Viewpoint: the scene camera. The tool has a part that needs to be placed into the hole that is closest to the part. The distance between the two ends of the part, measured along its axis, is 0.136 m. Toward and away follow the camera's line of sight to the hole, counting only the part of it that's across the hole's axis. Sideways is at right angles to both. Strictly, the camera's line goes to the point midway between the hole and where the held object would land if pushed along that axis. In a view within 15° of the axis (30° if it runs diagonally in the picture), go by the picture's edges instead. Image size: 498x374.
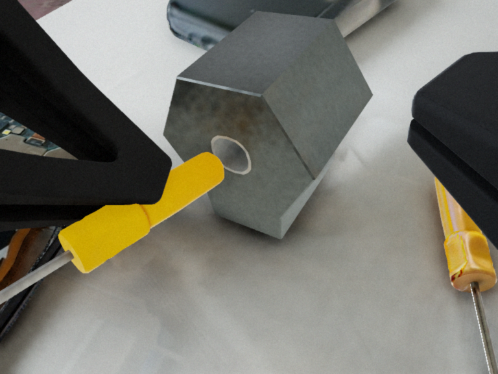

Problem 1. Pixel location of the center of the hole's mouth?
[230, 155]
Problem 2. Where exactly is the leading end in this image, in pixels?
[215, 165]
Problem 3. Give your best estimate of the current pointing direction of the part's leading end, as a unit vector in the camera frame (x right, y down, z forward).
[0.69, -0.48, 0.54]
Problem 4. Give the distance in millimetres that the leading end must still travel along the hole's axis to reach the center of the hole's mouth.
6.7 mm
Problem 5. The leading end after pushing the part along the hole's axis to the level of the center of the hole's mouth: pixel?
[227, 152]
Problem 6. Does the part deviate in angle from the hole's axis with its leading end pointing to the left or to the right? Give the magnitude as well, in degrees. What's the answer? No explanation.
14 degrees right
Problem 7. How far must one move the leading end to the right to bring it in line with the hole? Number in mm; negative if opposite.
1.5
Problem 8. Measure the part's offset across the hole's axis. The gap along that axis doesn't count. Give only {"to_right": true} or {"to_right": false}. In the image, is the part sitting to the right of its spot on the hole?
{"to_right": false}
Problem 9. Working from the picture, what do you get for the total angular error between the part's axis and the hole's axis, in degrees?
14
